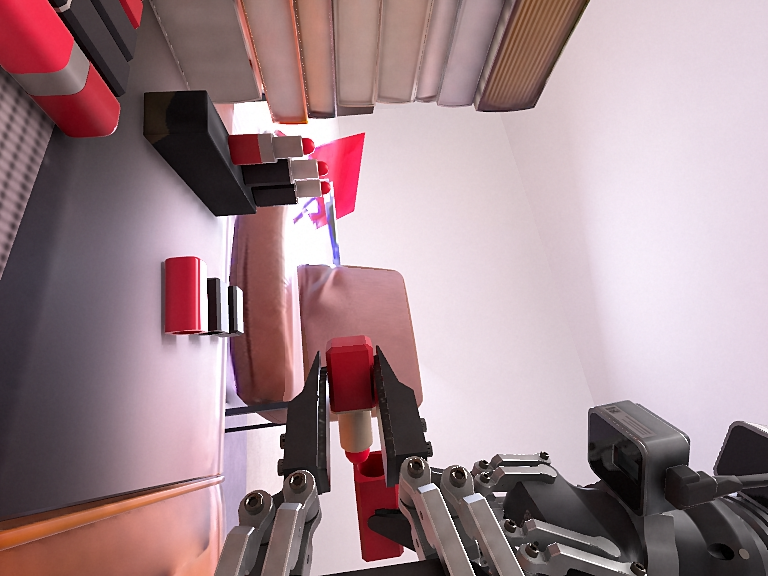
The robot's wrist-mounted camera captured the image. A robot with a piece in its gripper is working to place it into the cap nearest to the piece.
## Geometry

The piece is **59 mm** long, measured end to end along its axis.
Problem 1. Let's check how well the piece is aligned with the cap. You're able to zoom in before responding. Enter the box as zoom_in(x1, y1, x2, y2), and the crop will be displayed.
zoom_in(310, 340, 470, 500)
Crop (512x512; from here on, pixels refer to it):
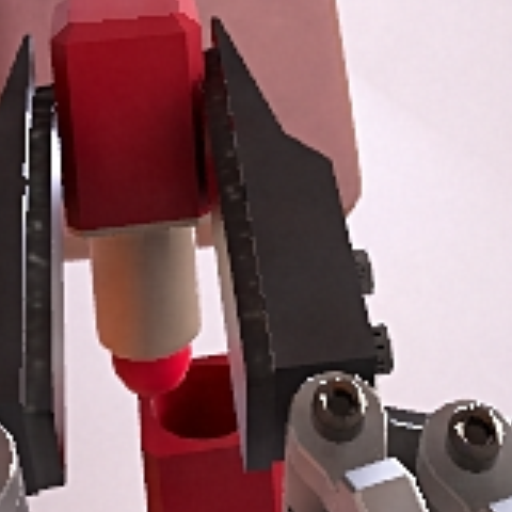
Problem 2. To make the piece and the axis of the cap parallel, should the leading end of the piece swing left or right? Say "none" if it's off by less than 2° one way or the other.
none
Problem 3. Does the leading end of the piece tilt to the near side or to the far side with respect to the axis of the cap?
Near side
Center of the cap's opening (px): (207, 400)
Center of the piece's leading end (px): (154, 386)
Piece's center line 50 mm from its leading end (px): (128, 65)
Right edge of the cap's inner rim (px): (262, 392)
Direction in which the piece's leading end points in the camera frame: [0.06, 0.99, 0.15]
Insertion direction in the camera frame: [0.07, 0.97, 0.22]
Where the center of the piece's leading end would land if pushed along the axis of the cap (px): (156, 405)
